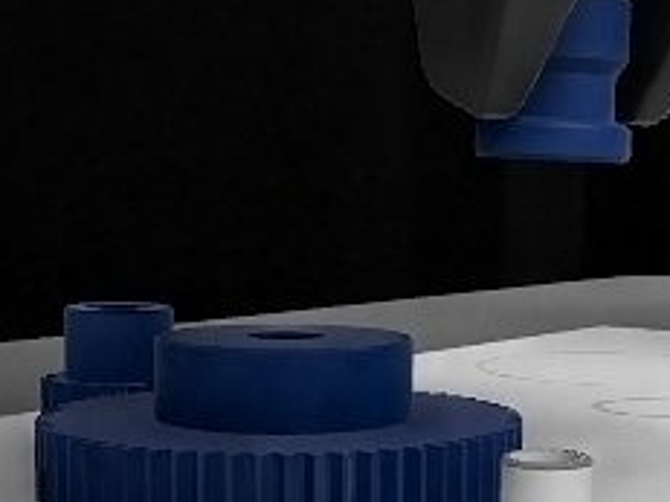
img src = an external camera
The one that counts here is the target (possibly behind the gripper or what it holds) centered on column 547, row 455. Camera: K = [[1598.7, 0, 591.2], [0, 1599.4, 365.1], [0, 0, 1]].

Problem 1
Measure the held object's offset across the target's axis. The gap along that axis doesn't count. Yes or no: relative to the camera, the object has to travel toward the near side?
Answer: Yes
